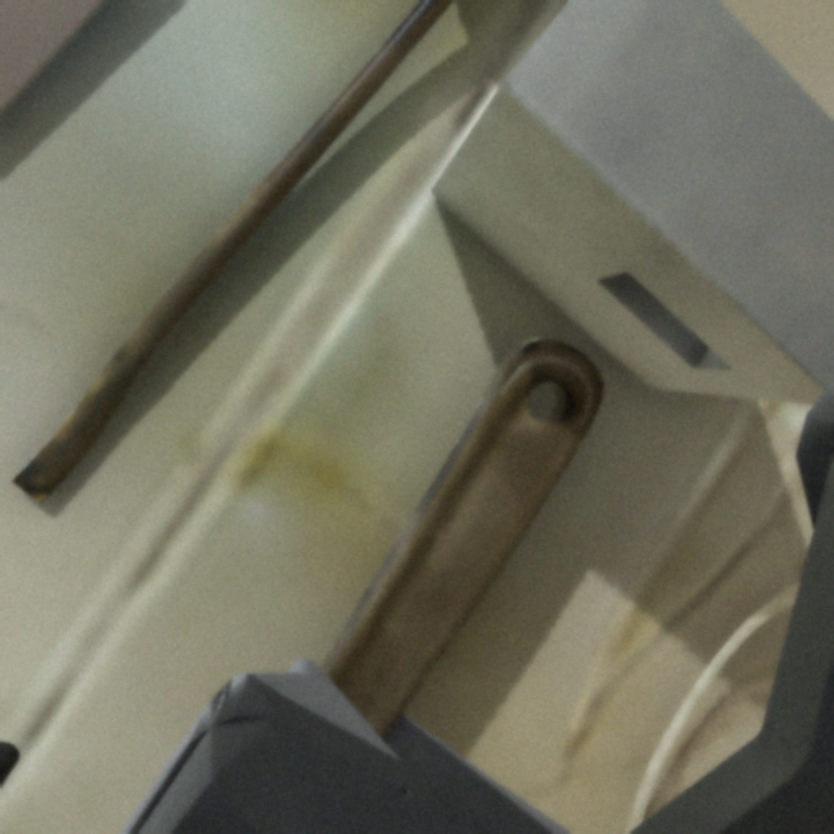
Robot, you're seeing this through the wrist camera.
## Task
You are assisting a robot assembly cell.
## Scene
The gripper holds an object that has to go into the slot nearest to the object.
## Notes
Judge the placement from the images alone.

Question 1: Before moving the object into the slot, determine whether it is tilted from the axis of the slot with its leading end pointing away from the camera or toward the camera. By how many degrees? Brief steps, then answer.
If it were straight, the object would be seen about 76° from end-on
It's seen about 79° from end-on
Its tail end leans 79 - 76 = 3° away from the camera, so its leading end points toward the camera
Final answer: toward, 3°
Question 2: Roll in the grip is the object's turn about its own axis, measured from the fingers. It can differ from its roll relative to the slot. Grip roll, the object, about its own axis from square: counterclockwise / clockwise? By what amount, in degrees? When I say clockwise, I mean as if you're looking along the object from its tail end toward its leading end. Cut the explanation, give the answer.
clockwise, 1°
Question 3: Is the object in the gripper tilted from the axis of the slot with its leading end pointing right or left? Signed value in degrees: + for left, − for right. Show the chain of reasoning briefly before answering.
Leading end at (573, 350)
50 mm back along its center line: (444, 548)
If it were straight, that would be at (424, 535)
The difference has a component of 23.4 px right
At about 4.79 px/mm, that's 23.4 / 4.79 = 4.9 mm
Its tail end leans asin(4.9 / 50) = 6° that way, so its leading end points left
Final answer: +6
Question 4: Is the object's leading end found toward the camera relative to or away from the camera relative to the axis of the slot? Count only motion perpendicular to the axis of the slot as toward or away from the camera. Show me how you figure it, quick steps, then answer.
Leading end at (573, 350), slot at (662, 323)
Gap along the axis ≈ 11.0 mm
Pushed straight in, it lands at (606, 309)
Its miss has a component of 21.8 px away from the camera
Scale that way ≈ 1.67 px/mm
Offset = 21.8 / 1.67 = 13.1 mm
Final answer: away
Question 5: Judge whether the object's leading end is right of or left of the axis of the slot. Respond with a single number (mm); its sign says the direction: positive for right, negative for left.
-10.3
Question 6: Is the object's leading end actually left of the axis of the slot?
yes
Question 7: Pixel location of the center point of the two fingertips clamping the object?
(337, 712)
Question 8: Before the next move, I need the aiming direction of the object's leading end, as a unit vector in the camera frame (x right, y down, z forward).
[0.54, -0.84, -0.01]
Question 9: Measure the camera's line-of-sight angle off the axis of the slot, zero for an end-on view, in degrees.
71°
